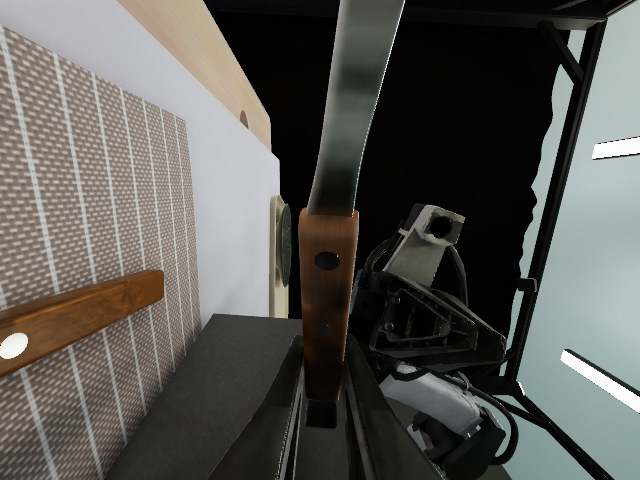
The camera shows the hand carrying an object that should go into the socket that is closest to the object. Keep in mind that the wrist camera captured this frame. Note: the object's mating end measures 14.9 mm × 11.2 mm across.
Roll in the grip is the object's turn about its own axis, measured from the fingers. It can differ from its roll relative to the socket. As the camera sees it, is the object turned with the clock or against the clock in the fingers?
with
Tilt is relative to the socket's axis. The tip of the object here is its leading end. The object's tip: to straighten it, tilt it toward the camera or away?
Toward, by 12.4°.
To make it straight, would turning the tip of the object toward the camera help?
Yes
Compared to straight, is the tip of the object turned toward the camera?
No
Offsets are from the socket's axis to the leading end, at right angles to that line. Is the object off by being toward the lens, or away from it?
Away from the lens, 1 mm.
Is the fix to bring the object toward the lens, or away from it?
Toward the lens, 1 mm.
